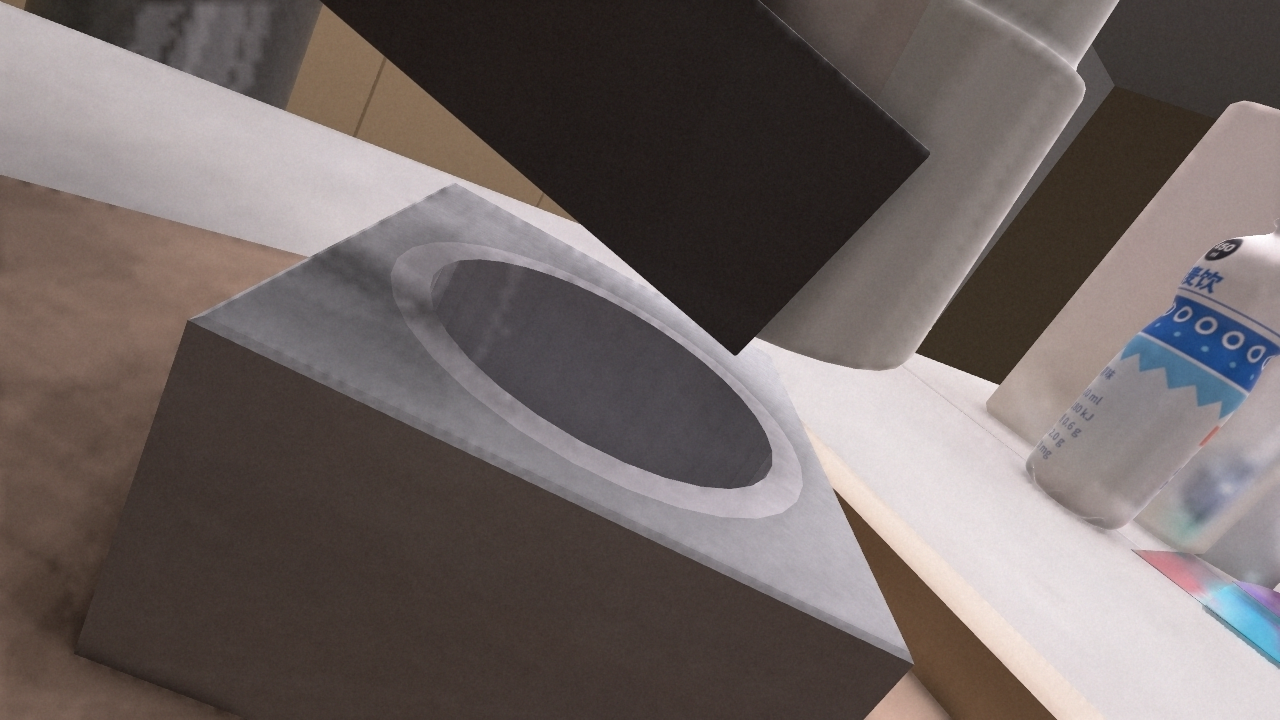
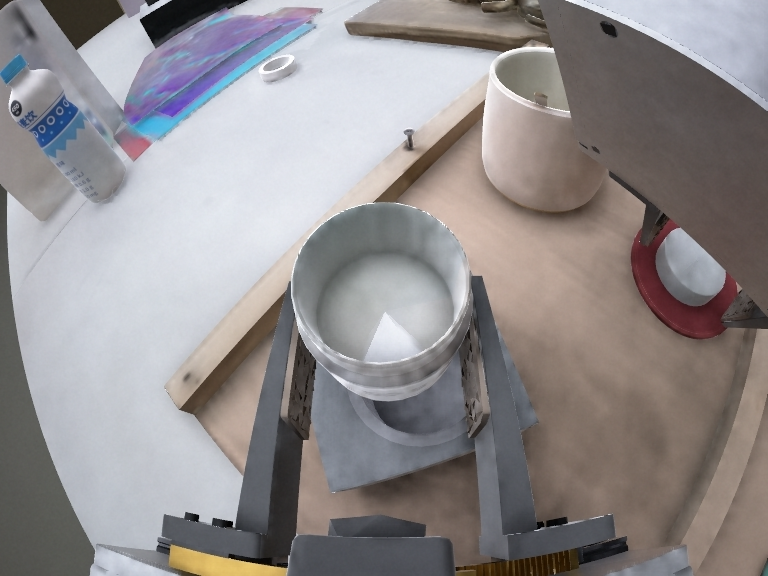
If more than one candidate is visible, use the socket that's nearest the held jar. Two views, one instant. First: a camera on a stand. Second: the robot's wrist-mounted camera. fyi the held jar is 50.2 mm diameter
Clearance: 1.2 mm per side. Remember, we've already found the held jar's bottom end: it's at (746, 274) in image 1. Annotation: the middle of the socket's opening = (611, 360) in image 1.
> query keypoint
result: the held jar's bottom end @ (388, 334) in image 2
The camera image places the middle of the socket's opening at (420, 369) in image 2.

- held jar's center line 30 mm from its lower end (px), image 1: (853, 66)
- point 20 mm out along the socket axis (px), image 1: (684, 236)
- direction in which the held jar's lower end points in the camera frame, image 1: [-0.39, 0.82, 0.42]
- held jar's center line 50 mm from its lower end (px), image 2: (379, 276)
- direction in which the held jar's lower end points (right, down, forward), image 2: [0.05, 0.40, 0.92]
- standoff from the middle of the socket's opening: 19 mm
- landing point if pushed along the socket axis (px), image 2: (395, 350)
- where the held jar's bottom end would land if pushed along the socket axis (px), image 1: (680, 377)

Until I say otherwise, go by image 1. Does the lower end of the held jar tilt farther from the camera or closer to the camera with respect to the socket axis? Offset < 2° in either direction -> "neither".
farther

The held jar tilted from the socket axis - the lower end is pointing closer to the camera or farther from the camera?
farther

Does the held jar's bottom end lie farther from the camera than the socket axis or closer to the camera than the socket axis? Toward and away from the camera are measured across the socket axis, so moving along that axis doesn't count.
farther

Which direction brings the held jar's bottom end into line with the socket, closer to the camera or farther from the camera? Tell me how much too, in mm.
closer, 9 mm

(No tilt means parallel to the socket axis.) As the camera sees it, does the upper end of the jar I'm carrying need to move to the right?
Yes

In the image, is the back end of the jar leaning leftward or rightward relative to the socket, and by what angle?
Leftward, 5°
